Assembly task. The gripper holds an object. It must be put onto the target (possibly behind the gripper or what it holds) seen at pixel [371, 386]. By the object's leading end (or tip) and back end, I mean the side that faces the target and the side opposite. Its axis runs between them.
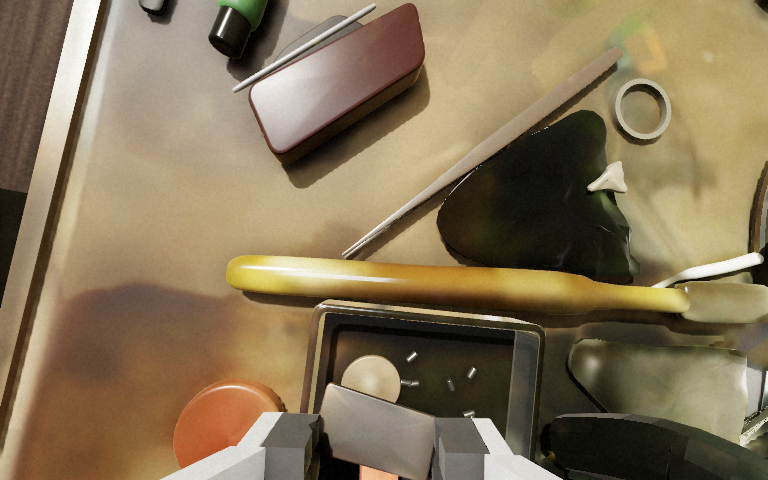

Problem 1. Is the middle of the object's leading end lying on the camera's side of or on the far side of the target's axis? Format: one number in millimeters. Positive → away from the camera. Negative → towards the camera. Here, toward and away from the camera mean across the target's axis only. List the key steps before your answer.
Leading end at [376, 429], target at [371, 386]
Gap along the axis ≈ 20.6 mm
Pushed straight on, it lands at [371, 392]
Its miss has a component of 6.0 px away from the camera
Scale that way ≈ 3.05 px/mm
Offset = 6.0 / 3.05 = 2.0 mm
Answer: 2.0
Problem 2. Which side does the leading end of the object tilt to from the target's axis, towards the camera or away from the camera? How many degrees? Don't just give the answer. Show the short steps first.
Leading end at [376, 429]
10 mm back along its center line: [375, 443]
If it were straight, that would be at [379, 454]
The difference has a component of 11.1 px towards the camera
At about 4.4 px/mm, that's 11.1 / 4.4 = 2.5 mm
Its back end leans asin(2.5 / 10) = 14° that way, so its leading end points away from the camera
Answer: Away, 14 degrees
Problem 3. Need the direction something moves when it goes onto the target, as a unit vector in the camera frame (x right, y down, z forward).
[-0.10, 0.04, 0.99]
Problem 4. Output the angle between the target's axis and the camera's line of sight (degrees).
24 degrees
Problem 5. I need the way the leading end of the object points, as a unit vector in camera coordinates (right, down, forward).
[-0.01, 0.28, 0.96]
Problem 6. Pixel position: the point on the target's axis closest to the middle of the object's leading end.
[375, 421]
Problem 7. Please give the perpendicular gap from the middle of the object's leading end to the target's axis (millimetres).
2.0 mm
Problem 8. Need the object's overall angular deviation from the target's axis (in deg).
15 degrees
